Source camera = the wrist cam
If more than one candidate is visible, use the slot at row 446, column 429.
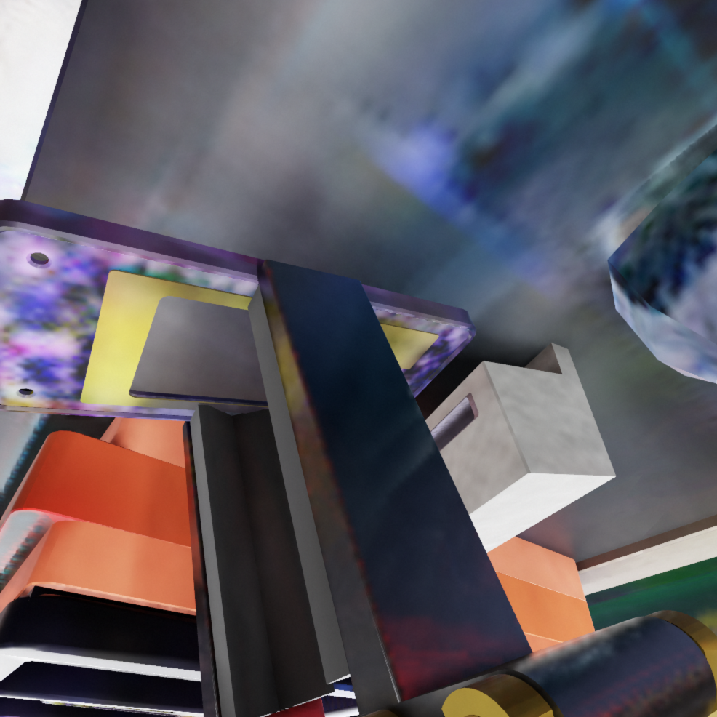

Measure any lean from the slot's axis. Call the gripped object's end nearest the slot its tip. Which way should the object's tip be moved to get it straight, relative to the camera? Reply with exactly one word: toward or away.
toward

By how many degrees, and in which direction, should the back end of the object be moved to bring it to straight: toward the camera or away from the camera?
5.3°, away from the camera

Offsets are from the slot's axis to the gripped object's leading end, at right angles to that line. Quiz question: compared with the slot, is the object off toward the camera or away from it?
Toward it

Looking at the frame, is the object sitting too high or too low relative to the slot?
Too high
